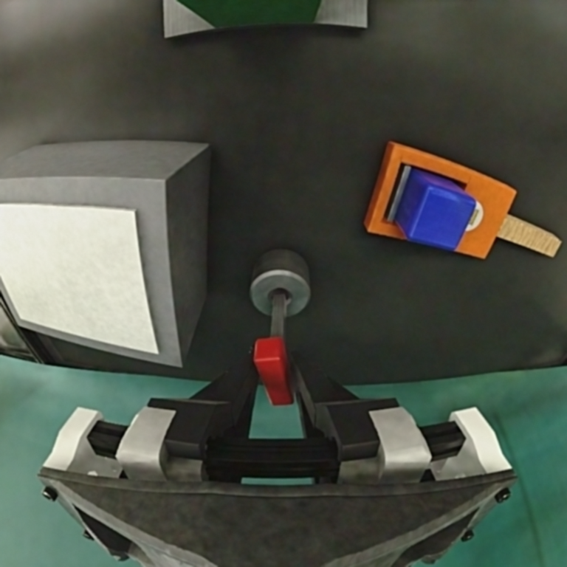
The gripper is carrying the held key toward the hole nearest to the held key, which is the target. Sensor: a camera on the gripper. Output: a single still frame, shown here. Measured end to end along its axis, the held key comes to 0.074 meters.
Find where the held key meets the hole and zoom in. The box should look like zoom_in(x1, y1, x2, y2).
zoom_in(240, 250, 340, 350)
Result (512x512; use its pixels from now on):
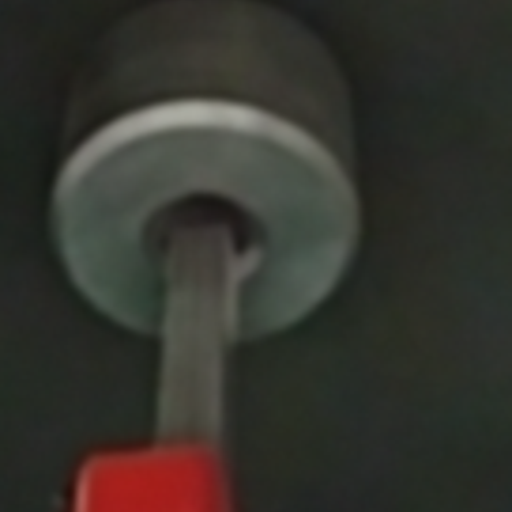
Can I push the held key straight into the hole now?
Yes. It's lined up and straight, so guide it straight in.
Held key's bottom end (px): (204, 246)
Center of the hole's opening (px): (203, 240)
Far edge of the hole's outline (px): (201, 284)
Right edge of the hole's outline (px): (262, 243)
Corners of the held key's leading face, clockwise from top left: (171, 227), (228, 220), (237, 264), (182, 271)
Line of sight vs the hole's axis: 40.2°
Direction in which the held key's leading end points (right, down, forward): [0.02, -0.60, 0.80]
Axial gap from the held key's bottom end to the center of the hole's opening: 1.0 mm
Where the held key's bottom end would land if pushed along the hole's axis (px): (205, 241)
